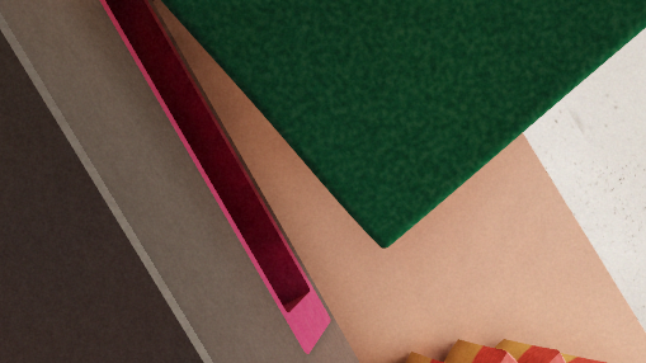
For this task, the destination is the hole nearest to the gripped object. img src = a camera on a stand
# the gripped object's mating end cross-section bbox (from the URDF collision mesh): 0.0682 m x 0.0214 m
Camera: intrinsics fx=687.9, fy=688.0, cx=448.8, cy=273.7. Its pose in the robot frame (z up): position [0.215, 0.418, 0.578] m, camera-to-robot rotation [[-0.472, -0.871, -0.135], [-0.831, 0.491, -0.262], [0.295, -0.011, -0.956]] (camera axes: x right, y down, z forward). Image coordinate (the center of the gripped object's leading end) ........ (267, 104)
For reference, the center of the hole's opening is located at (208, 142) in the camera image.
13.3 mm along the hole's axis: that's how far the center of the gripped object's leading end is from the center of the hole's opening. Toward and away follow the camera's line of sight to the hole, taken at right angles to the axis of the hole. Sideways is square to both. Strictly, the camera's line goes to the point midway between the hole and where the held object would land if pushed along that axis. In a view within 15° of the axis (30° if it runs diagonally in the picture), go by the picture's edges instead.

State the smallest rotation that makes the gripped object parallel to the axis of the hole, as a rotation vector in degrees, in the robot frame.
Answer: [5, -4, -11]
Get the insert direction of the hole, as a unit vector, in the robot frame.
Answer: [0.00, 0.94, -0.33]
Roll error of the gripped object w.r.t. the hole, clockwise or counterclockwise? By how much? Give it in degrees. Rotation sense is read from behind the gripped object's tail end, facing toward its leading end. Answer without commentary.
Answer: Counterclockwise, 2 deg
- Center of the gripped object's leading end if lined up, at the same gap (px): (269, 108)
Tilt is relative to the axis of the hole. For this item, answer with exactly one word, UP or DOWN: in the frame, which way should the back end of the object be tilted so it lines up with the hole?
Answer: DOWN
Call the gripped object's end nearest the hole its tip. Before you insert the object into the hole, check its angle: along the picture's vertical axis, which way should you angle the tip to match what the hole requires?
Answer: Up
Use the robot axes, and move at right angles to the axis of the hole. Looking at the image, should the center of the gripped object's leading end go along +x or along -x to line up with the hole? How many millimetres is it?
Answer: -x, 1 mm
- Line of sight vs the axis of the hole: 74 deg
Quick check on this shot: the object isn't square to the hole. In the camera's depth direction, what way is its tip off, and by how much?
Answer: Away from the camera, 3°
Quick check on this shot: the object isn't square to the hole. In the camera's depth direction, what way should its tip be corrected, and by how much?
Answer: Toward the camera, 3°
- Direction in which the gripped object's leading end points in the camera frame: [-0.76, 0.62, 0.19]
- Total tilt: 13 deg
